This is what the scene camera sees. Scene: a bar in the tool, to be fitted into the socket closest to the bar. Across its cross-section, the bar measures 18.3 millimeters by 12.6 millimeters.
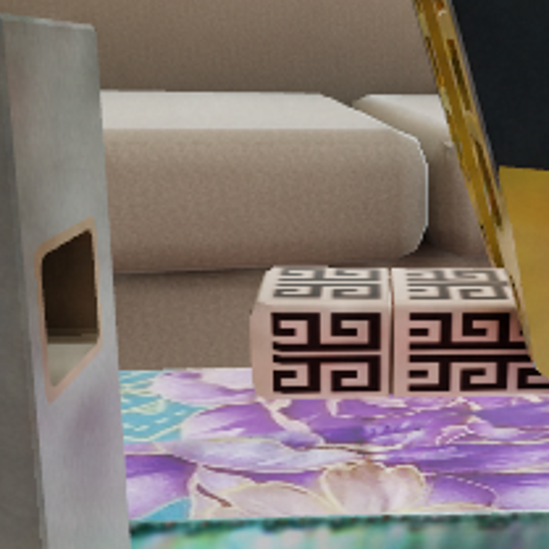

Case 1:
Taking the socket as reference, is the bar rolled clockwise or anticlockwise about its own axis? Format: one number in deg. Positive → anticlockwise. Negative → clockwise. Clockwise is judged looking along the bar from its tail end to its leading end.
+3
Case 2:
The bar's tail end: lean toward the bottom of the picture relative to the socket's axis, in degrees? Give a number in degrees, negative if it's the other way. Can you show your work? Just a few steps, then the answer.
Leading end at (257, 329)
30 mm back along its center line: (493, 328)
If it were straight, that would be at (493, 327)
The difference has a component of 1.9 px toward the bottom of the picture
At about 7.54 px/mm, that's 1.9 / 7.54 = 0.3 mm
Its tail end leans asin(0.3 / 30) = 1° that way, so its leading end points toward the top of the picture
=> +1
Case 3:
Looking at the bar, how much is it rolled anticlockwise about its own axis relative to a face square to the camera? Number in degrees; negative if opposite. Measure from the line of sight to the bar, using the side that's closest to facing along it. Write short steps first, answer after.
Across its leading end, its midline runs from (256, 281) to (259, 376)
Square to the camera, that would run from (258, 280) to (257, 379)
So it's rolled about 18° anticlockwise
=> +18
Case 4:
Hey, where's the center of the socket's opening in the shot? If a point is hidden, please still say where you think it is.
(72, 303)
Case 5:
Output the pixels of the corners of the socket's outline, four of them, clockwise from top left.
(39, 257), (91, 226), (99, 340), (50, 391)
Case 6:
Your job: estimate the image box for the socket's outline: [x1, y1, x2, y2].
[39, 226, 99, 391]
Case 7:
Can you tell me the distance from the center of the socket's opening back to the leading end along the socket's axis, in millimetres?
21.3 mm
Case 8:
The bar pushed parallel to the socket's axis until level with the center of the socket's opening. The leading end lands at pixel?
(76, 331)
